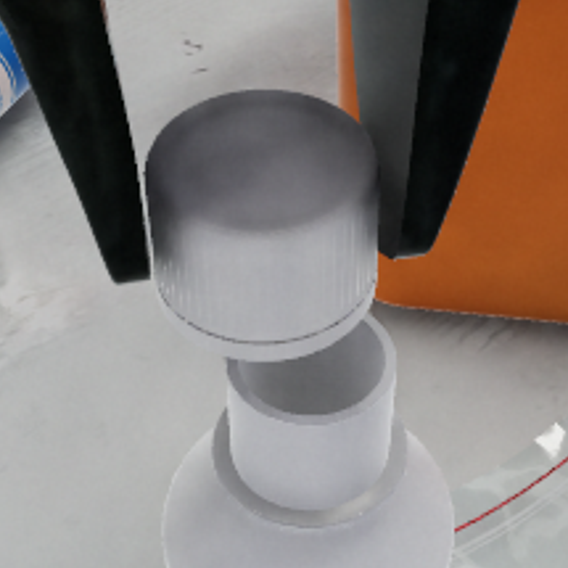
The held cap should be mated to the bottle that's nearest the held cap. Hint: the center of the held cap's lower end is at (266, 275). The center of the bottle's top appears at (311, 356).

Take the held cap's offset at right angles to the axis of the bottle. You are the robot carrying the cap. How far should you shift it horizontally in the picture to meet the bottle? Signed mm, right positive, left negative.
+6 mm
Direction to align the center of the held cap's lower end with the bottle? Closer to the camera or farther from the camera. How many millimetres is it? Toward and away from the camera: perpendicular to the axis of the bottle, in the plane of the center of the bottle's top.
Closer, 3 mm
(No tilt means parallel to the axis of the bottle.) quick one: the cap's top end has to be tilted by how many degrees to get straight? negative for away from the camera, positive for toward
-3°
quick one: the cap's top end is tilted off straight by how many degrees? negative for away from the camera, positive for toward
+3°
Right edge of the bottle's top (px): (397, 355)
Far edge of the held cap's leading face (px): (268, 199)
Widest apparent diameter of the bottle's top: 170 px
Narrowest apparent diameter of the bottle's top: 128 px
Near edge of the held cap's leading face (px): (265, 362)
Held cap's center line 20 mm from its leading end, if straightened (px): (264, 151)
